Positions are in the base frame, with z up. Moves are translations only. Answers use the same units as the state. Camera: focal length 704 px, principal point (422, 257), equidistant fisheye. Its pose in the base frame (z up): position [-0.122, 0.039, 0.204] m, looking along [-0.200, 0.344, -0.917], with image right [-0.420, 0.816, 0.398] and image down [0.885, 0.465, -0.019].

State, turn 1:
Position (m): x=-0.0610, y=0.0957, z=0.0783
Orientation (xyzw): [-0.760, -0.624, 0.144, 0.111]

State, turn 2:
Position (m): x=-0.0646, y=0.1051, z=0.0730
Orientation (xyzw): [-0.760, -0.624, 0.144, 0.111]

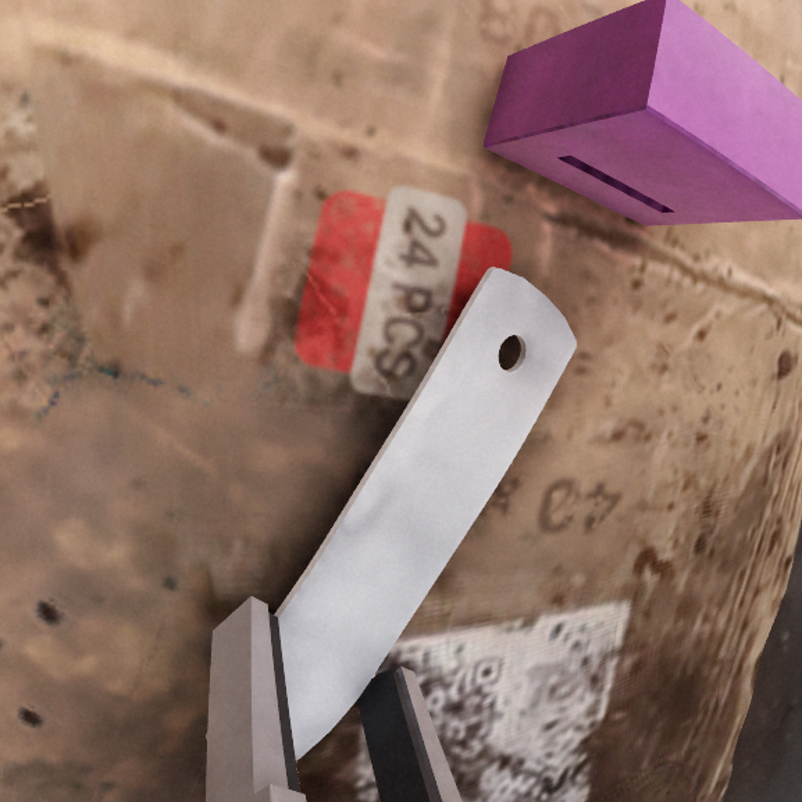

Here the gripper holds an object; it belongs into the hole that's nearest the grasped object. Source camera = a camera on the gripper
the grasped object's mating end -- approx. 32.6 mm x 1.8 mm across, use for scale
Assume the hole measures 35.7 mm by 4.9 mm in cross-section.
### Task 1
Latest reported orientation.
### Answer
[-0.760, -0.624, 0.144, 0.111]
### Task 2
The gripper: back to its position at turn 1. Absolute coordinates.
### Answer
x=-0.0610, y=0.0957, z=0.0783
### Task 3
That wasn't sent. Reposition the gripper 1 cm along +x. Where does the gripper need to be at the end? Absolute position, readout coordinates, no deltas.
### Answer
x=-0.0546, y=0.1051, z=0.0730
